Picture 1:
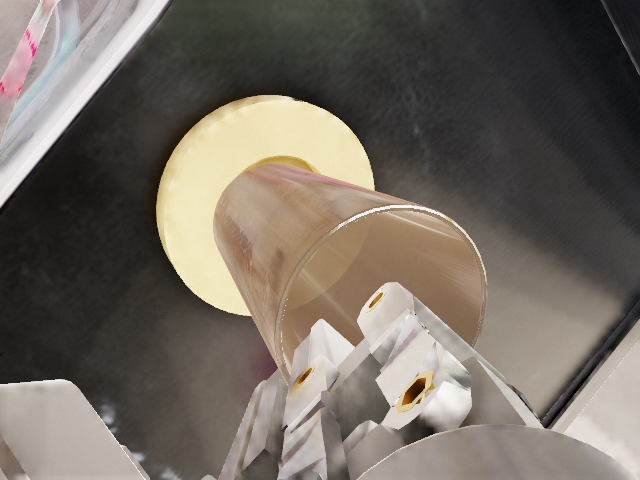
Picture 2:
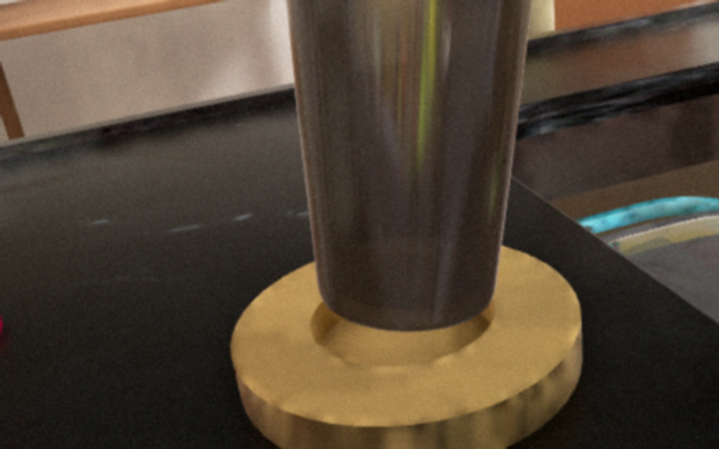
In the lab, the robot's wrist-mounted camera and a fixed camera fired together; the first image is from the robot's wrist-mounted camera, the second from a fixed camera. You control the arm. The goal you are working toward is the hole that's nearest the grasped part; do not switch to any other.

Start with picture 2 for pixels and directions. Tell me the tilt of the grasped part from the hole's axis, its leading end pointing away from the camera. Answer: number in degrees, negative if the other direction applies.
-1

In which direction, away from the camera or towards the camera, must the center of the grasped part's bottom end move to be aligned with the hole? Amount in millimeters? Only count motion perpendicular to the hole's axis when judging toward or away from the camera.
4.9 mm towards
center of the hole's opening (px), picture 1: (277,214)
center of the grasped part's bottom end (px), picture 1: (270,221)
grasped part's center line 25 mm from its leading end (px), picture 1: (288,236)
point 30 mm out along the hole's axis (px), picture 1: (306,237)
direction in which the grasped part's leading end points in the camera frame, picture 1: [-0.36, -0.27, 0.89]
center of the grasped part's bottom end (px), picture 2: (406,290)
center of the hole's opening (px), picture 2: (401,312)
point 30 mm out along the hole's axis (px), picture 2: (388,218)
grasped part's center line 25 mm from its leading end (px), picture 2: (406,212)
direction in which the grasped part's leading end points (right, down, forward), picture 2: [0.02, 0.92, 0.39]
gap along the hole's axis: 4.1 mm
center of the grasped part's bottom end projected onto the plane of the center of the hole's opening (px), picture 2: (407,303)
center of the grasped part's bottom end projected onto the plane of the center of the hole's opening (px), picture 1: (266,218)

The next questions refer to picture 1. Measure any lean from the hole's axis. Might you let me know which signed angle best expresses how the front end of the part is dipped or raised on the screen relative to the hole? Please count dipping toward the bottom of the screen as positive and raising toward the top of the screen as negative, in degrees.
+5°

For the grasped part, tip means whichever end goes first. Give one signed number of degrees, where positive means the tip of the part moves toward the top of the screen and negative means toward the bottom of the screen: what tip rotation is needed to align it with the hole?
5
